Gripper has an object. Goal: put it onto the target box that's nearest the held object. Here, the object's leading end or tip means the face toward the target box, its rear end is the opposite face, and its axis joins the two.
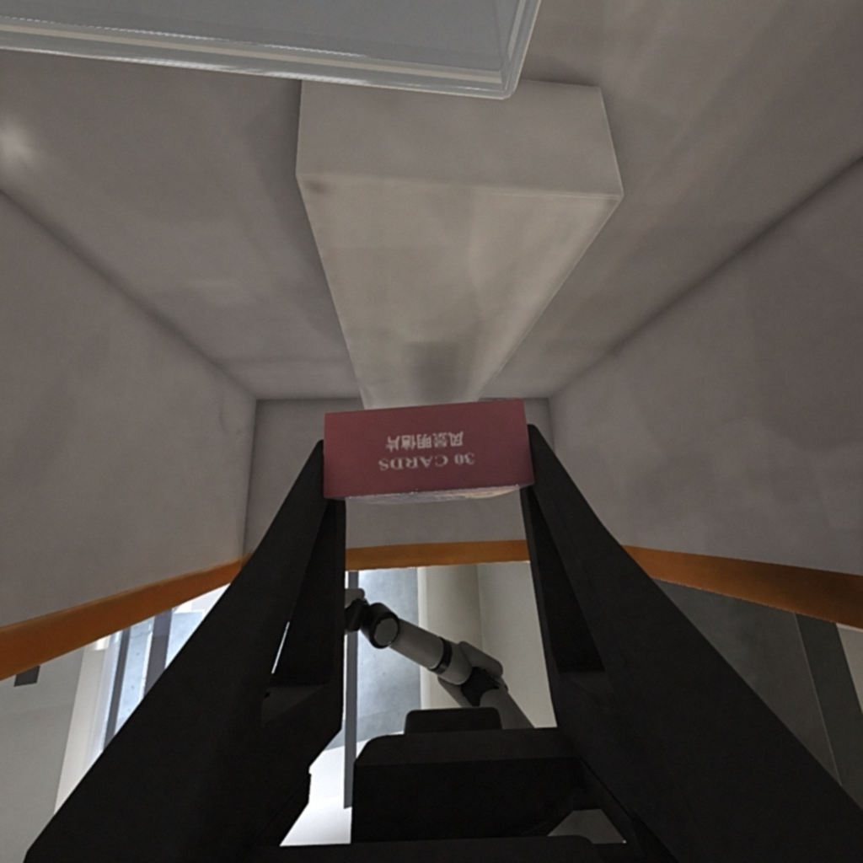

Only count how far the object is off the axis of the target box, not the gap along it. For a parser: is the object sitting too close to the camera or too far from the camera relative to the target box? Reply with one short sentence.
It is too far from the camera.

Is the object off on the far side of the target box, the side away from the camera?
Yes
